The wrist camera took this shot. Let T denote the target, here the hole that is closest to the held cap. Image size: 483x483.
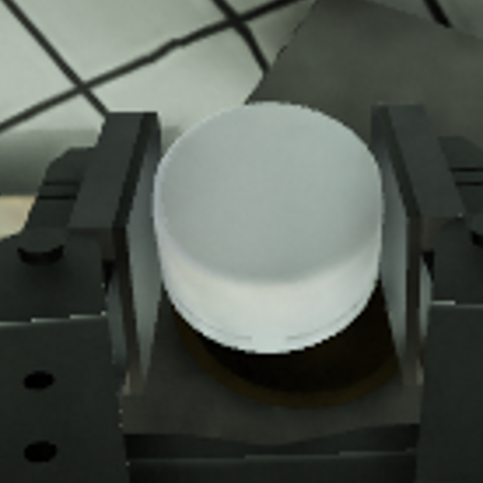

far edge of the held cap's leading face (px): [281, 171]

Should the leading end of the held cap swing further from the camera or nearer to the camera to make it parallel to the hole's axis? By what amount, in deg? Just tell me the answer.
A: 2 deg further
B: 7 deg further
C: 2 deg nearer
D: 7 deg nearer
D

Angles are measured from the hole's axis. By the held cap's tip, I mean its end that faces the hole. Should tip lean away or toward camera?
toward
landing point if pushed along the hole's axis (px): [263, 312]
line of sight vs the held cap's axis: 33 deg
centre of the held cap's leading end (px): [270, 257]

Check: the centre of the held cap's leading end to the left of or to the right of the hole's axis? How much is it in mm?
5 mm left

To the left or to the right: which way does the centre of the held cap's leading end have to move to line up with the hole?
right
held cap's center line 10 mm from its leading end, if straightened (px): [275, 210]
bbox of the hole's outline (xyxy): [188, 220, 405, 393]

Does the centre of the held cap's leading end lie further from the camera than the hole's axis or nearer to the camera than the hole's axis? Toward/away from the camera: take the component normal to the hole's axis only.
nearer

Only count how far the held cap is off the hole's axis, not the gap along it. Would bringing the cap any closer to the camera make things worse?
Yes

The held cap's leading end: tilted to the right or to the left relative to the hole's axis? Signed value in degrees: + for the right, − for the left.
5

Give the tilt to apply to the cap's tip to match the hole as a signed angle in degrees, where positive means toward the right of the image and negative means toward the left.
-5°
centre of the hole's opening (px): [297, 301]
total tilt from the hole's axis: 8 deg
